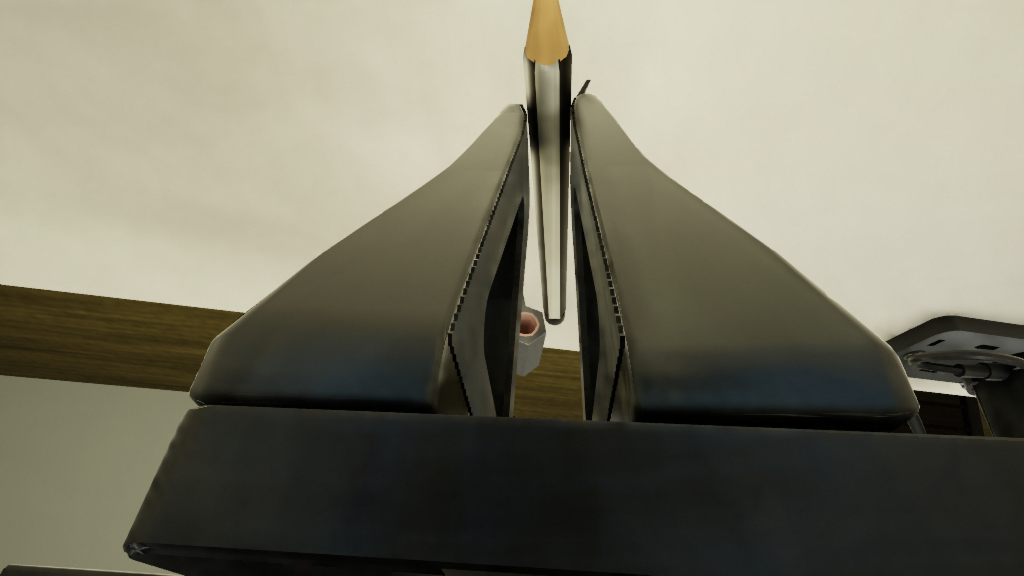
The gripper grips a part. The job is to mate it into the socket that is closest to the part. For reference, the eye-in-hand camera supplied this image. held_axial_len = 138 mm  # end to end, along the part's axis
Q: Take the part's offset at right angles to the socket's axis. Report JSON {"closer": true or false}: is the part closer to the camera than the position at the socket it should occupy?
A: {"closer": false}
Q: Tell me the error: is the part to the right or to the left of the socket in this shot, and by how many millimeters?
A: To the right, 10 millimeters
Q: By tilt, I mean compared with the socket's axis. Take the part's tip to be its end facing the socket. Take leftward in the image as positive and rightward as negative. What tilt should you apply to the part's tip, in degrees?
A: 6°
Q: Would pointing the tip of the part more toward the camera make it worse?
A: No
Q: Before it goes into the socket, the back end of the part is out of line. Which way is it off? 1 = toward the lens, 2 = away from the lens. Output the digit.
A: 1
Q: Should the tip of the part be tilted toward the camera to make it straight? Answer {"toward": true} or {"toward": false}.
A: {"toward": true}
